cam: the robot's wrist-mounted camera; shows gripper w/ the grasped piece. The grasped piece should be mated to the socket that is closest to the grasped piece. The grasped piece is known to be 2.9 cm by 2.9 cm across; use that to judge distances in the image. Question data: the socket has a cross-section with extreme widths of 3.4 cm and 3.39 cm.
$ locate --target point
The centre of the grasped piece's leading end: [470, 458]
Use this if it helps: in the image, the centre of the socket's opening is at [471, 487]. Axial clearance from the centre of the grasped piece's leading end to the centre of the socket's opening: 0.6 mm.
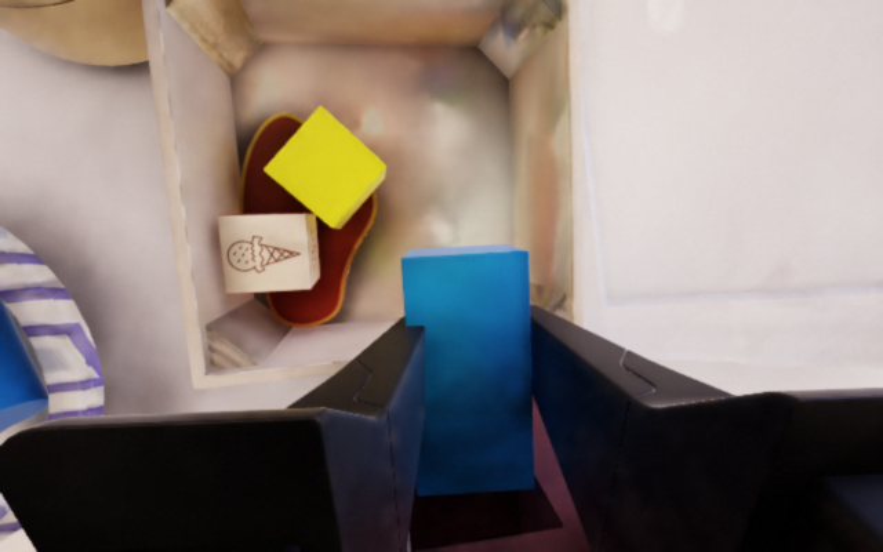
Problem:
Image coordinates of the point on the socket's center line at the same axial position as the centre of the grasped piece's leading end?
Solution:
[471, 485]
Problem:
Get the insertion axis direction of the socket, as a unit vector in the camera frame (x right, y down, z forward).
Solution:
[0.07, 0.99, 0.13]
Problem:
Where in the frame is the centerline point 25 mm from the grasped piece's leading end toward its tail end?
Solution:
[466, 373]
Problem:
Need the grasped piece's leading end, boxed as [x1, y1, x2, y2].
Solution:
[416, 428, 535, 497]
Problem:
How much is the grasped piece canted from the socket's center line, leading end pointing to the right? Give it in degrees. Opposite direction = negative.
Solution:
-1
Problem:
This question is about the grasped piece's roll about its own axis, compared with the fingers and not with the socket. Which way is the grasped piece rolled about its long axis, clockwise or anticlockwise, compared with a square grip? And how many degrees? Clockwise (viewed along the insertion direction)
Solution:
0°
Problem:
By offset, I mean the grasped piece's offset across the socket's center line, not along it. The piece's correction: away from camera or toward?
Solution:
Toward the camera.
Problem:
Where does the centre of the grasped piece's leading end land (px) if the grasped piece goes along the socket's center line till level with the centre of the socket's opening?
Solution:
[470, 460]
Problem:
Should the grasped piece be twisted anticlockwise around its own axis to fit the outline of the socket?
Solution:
yes
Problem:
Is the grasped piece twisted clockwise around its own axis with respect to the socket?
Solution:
yes
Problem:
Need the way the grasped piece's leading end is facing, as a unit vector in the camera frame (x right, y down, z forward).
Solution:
[0.05, 0.99, 0.13]
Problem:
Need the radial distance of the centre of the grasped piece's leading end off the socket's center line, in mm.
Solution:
11.4
